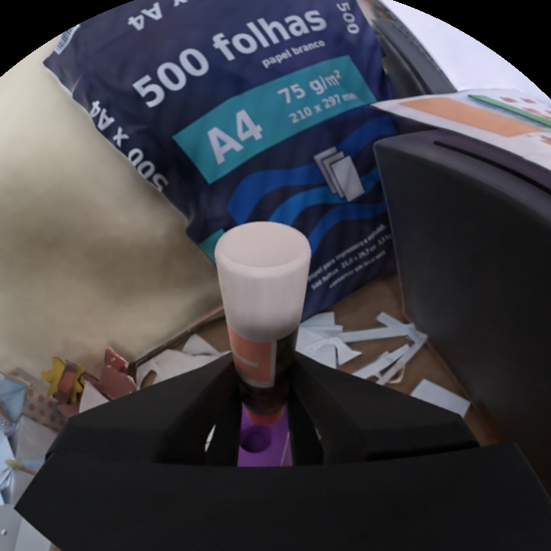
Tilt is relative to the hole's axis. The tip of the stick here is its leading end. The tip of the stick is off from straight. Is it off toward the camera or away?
away
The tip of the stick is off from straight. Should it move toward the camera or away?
toward
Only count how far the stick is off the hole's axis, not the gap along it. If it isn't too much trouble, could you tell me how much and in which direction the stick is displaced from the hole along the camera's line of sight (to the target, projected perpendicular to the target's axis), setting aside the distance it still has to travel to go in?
1.8 mm away from the camera
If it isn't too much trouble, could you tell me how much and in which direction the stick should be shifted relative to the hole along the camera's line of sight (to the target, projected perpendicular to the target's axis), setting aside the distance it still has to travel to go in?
1.8 mm toward the camera
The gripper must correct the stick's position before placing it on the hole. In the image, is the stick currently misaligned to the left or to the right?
To the right
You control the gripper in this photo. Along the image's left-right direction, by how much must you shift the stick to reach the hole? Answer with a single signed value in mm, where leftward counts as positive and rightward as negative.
+5.6 mm
